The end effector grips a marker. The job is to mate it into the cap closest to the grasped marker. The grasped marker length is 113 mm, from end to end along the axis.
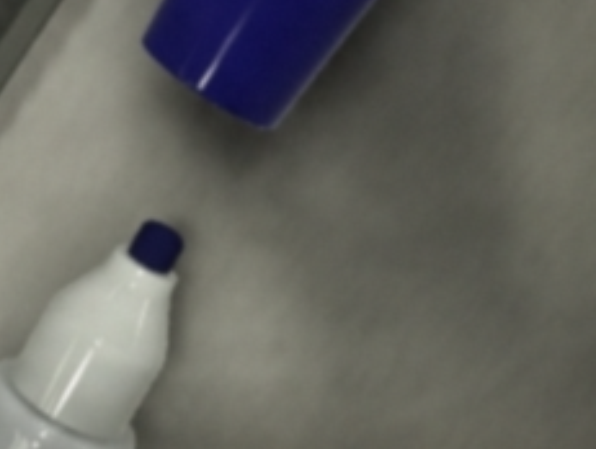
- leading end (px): (170, 223)
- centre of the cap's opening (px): (207, 84)
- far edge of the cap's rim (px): (214, 76)
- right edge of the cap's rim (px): (265, 123)
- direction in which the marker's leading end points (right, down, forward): [0.49, -0.82, -0.30]

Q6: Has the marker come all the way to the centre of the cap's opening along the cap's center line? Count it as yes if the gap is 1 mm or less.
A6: no
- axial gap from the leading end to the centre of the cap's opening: 12.9 mm
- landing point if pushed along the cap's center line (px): (243, 113)

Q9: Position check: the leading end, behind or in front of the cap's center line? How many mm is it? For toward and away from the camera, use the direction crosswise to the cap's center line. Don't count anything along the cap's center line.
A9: in front, 2.8 mm

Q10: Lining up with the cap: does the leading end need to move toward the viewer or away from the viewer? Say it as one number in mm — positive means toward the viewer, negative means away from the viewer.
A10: -2.8

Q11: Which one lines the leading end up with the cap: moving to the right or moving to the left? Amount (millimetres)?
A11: left, 4.4 mm

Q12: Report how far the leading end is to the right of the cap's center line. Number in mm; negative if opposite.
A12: 4.4
